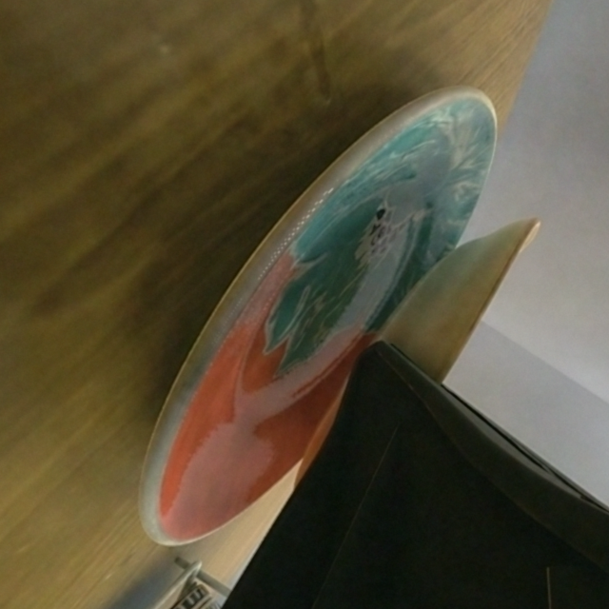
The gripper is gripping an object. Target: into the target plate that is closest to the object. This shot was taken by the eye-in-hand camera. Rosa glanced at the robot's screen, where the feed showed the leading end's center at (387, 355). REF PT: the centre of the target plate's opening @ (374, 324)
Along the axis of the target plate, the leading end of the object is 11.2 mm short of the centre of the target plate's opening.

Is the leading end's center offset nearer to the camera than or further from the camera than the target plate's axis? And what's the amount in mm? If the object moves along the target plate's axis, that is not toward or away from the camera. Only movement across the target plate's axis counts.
Unclear from this view: somewhere between 23.0 mm further and 34.0 mm further. A closer look or another angle would help.

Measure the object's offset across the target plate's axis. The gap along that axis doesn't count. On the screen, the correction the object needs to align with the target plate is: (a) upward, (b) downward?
(a) upward

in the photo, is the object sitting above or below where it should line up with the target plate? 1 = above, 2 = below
2

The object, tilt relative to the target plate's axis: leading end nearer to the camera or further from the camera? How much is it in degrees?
0°

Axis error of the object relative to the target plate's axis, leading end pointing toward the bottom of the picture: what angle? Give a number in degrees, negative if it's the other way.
0
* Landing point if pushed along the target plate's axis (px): (372, 344)
